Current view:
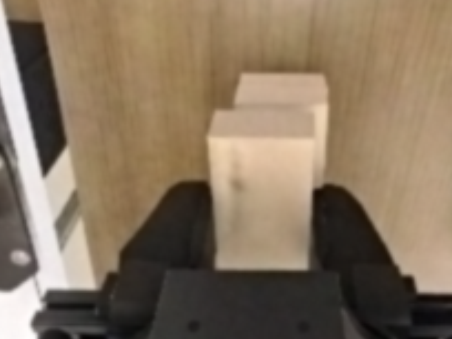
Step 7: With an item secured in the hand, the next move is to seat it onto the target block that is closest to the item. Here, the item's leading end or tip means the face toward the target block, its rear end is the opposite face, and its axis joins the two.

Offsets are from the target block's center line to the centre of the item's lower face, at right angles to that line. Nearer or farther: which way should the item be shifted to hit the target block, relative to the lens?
Farther
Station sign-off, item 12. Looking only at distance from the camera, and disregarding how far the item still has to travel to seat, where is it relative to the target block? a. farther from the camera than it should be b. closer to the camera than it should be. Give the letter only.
b
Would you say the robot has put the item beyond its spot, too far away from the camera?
No
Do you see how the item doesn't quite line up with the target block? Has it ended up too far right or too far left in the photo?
It's ended up too far left.
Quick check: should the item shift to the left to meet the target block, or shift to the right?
It should shift to the right.
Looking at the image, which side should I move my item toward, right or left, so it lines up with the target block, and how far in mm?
Right, 5.5 mm
